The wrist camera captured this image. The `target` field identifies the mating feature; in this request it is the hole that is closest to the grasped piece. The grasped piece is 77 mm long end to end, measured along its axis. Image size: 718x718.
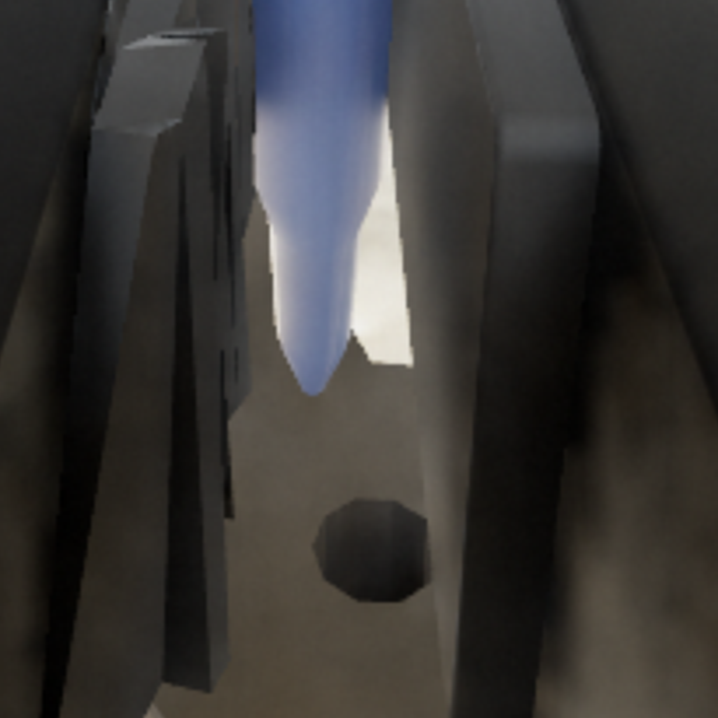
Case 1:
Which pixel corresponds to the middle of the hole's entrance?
(376,548)
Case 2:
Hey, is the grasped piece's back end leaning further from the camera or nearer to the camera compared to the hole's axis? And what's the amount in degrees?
nearer, 15°
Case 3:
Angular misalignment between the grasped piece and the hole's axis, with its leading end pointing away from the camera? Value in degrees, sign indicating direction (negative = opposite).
+15
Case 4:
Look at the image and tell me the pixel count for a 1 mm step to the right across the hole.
10.9
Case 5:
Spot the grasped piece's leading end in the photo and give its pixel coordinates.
(312,384)
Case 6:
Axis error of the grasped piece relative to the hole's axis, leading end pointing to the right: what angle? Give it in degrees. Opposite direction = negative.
-1
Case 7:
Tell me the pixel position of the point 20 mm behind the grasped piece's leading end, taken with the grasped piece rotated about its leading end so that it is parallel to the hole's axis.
(313,182)
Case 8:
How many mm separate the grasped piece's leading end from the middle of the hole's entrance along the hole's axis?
21.6 mm
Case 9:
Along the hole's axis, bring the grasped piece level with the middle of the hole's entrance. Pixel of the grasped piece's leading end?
(311,575)
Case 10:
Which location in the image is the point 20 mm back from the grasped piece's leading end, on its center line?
(315,229)
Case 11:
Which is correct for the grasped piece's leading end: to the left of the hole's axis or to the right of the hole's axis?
left
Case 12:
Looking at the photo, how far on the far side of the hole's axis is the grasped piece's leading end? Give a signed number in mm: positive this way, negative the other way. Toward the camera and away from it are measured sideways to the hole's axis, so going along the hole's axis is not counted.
-3.2
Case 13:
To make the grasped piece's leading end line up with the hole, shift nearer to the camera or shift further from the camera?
further
